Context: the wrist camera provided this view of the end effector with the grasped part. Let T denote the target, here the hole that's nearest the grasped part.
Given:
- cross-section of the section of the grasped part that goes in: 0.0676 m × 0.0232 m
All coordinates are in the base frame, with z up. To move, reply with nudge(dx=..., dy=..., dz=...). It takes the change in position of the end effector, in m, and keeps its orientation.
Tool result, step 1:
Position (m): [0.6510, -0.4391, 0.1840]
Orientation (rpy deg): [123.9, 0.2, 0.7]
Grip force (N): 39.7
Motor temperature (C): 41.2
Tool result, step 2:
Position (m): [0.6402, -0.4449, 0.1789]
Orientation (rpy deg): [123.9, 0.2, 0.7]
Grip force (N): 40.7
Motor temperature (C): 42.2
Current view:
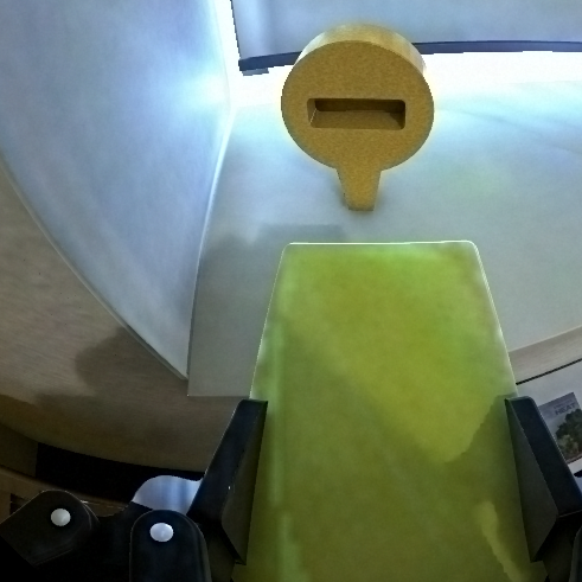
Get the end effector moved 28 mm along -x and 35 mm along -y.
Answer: nudge(dx=-0.0280, dy=-0.0350, dz=0.0000)

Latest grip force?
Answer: 40.7 N

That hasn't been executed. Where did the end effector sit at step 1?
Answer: [0.6510, -0.4391, 0.1840]
